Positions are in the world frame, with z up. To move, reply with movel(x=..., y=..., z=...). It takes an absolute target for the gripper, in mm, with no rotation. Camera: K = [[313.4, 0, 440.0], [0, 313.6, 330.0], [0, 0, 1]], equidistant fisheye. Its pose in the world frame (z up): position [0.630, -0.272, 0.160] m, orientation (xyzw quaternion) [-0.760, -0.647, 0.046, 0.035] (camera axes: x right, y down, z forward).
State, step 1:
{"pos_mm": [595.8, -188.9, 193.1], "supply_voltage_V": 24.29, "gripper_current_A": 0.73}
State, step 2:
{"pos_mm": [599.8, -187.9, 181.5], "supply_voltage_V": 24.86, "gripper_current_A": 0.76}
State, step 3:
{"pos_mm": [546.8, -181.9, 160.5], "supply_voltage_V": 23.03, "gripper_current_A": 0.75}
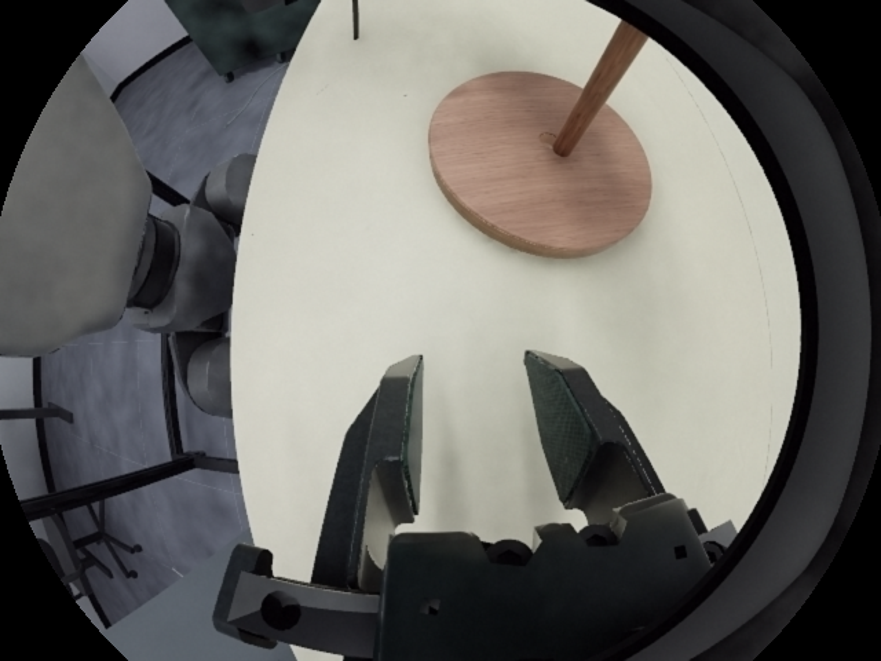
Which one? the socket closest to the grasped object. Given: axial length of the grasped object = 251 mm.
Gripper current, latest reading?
0.75 A
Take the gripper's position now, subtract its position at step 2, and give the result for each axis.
[-53.0, 6.0, -21.0]
